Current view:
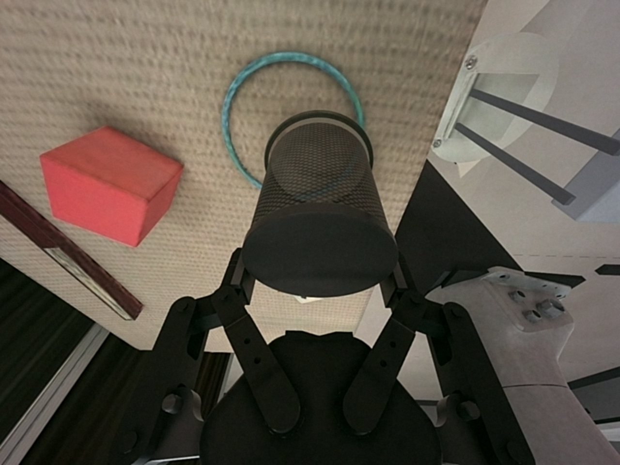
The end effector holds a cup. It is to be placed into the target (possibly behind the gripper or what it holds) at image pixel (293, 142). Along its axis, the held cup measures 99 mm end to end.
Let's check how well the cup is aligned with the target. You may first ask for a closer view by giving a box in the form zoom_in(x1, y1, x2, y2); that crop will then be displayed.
zoom_in(80, 0, 440, 360)
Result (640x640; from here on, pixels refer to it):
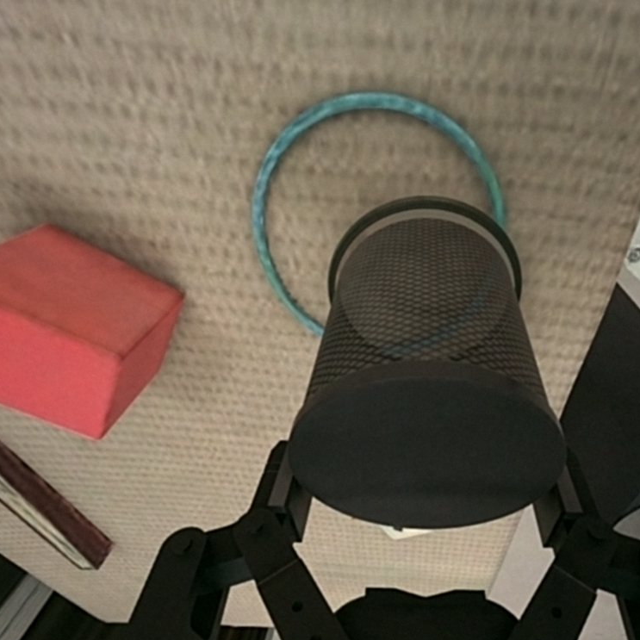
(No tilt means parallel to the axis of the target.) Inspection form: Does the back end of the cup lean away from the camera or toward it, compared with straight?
The back end leans 7° away from the camera.
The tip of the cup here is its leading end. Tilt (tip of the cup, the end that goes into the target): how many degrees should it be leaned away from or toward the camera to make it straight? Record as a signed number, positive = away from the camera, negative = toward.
7°
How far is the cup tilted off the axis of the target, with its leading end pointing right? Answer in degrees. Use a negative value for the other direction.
-1
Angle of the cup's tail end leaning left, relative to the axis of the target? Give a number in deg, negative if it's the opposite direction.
-1
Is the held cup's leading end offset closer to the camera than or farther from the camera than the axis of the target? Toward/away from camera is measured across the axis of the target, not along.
Farther
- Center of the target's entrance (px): [379, 252]
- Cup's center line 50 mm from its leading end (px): [423, 366]
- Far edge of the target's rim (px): [372, 350]
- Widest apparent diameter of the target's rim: 249 px
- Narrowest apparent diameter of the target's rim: 232 px
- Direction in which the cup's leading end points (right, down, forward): [0.03, -0.76, 0.64]
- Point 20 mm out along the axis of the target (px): [375, 268]
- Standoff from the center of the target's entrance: 31.8 mm
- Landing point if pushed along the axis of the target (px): [423, 268]
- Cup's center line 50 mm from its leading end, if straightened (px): [423, 354]
